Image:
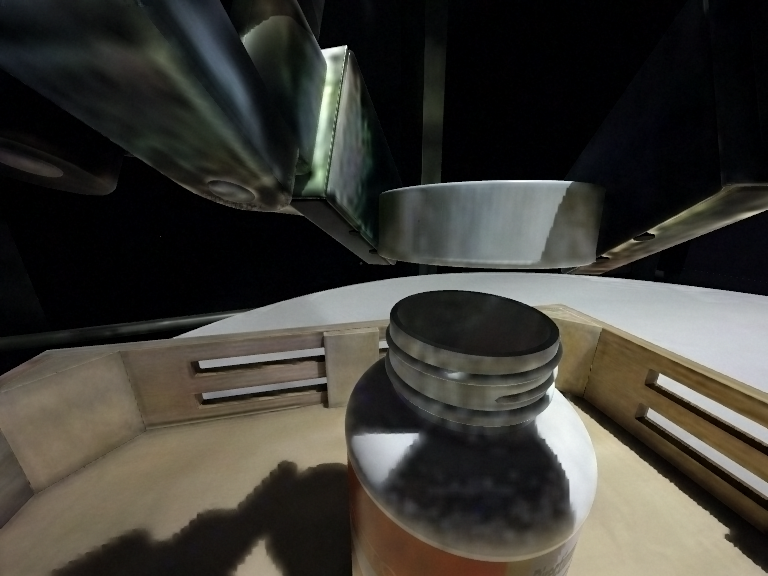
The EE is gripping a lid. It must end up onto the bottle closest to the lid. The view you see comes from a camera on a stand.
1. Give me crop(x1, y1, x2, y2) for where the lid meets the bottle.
crop(290, 150, 630, 490)
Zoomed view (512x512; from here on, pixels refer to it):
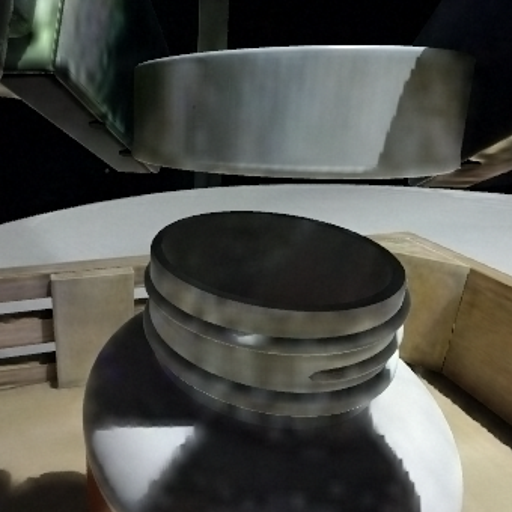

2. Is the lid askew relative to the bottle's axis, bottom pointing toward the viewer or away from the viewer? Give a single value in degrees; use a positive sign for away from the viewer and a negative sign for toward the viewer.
-5

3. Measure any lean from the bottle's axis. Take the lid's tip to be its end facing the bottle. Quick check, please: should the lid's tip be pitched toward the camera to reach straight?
No

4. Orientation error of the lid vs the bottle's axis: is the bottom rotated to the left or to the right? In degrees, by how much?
2° right

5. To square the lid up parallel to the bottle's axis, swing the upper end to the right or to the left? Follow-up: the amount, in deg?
2° right
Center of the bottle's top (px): [268, 247]
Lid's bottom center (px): [277, 156]
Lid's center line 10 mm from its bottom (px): [283, 80]
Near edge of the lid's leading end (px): [274, 177]
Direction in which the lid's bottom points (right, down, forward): [0.00, 0.97, 0.22]
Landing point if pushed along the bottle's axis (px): [267, 247]
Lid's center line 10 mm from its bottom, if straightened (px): [285, 79]
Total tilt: 5°
